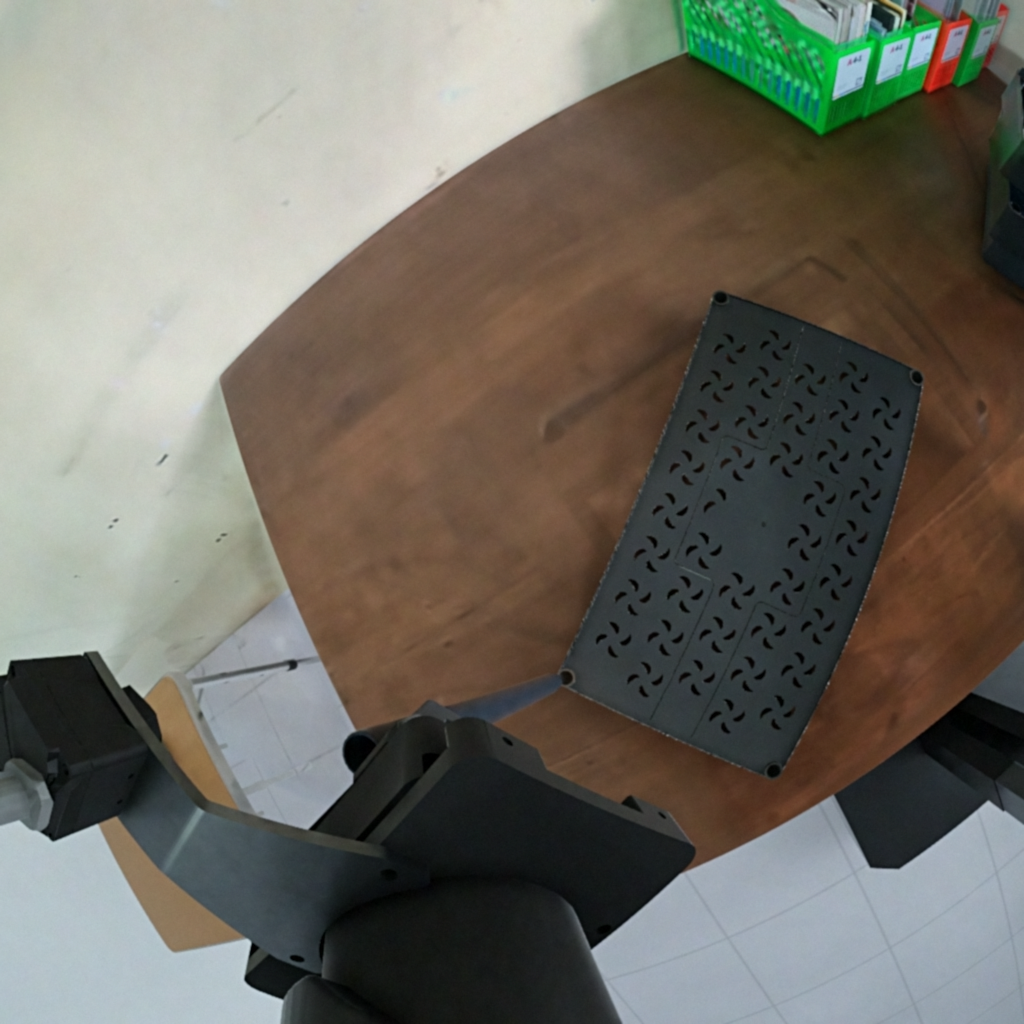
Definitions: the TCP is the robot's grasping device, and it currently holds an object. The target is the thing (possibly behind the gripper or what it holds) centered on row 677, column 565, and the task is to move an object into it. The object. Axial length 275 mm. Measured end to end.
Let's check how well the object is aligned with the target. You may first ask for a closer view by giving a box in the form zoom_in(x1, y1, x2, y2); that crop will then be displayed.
zoom_in(500, 620, 600, 720)
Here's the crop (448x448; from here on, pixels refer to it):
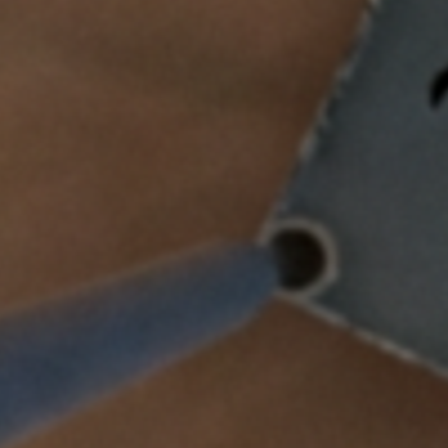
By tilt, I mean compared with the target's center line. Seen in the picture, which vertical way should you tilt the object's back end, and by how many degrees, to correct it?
Down, 6°
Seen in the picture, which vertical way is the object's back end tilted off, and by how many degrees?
Up, 6°
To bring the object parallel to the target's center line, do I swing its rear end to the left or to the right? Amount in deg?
1° left
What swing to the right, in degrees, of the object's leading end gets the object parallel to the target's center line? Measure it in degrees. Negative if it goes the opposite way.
1
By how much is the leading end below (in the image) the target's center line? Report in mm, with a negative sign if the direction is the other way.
-3
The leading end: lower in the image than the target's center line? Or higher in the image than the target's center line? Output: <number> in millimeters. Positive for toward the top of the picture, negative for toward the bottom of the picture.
3
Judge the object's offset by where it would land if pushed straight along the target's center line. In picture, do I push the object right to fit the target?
Yes
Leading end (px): (244, 275)
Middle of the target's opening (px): (294, 259)
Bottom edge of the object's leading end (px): (243, 309)
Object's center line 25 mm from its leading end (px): (213, 288)
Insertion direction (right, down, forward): [0.31, 0.12, 0.94]
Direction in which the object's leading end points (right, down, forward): [0.29, 0.23, 0.93]
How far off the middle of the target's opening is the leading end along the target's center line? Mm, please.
Can't tell exactly from this far: roughly 20 to 66 mm. A closer look would settle it.
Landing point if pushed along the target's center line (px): (283, 242)
